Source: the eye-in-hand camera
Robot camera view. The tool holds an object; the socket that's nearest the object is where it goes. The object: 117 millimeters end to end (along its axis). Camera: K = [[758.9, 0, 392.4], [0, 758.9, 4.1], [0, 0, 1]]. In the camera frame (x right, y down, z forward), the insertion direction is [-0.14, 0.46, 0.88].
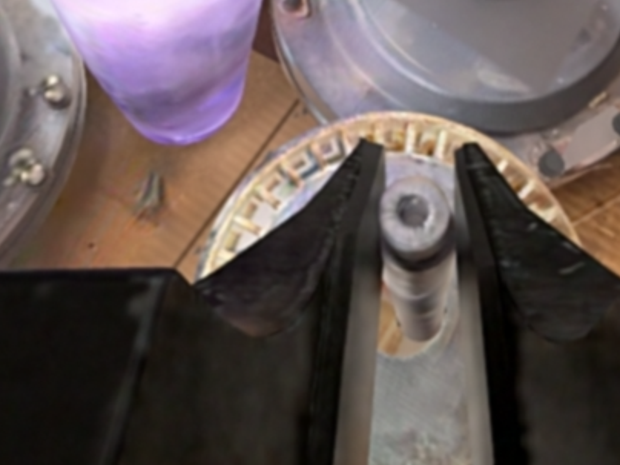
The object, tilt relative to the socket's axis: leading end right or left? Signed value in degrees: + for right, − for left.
10

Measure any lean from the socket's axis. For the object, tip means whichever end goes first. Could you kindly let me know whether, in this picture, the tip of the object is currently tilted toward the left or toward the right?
The tip is tilted toward the right.

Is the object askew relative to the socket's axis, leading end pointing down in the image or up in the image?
down

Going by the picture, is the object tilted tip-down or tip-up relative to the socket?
tip-down

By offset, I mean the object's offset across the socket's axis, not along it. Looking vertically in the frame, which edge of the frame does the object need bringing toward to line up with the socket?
The top edge

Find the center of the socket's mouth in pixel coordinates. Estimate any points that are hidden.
(401, 307)

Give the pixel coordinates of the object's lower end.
(420, 317)

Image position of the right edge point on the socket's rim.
(445, 308)

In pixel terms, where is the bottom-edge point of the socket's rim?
(401, 357)

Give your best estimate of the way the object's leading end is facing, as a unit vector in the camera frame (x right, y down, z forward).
[0.04, 0.51, 0.86]

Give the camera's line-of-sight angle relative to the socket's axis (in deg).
10

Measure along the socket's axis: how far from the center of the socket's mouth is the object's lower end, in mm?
Can't tell exactly from nearly end-on: about 0 to 9 mm. A side view would settle it.

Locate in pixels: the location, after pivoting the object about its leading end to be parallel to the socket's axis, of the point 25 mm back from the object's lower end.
(435, 307)

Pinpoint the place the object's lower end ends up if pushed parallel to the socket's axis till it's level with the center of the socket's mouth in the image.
(418, 318)

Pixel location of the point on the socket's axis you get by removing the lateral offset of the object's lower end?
(403, 306)
